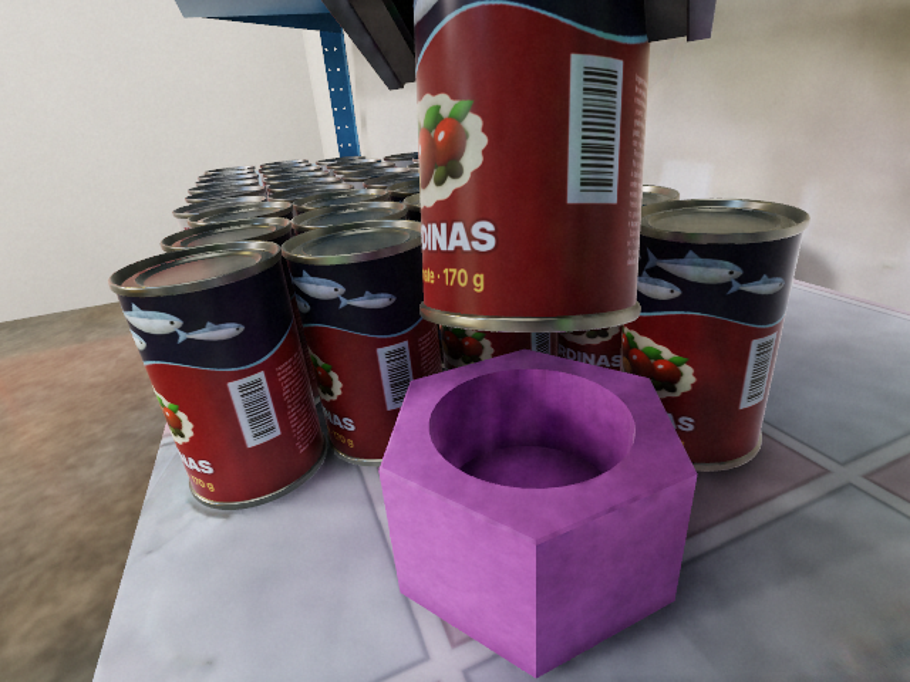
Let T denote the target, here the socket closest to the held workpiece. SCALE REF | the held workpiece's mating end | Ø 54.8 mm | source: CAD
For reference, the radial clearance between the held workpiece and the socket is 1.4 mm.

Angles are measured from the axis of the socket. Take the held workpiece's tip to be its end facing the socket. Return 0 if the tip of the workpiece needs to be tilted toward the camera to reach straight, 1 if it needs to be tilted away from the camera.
1
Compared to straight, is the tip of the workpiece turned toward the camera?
Yes
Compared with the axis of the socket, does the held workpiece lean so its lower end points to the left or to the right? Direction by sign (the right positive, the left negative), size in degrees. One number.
-1
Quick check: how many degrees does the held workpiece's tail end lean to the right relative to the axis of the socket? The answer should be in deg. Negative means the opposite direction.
1
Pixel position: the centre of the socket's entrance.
(528, 417)
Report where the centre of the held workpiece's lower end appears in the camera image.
(526, 312)
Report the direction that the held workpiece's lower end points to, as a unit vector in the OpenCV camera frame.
[0.02, 0.98, 0.21]
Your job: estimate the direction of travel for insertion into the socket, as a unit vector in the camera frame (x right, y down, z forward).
[0.07, 0.90, 0.43]
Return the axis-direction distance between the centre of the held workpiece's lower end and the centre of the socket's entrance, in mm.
33 mm
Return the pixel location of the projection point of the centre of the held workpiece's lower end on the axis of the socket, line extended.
(527, 311)
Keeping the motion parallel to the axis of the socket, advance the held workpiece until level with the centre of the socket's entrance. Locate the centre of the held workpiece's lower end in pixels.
(527, 418)
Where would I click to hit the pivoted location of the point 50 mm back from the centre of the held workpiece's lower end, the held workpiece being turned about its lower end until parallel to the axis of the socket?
(524, 96)
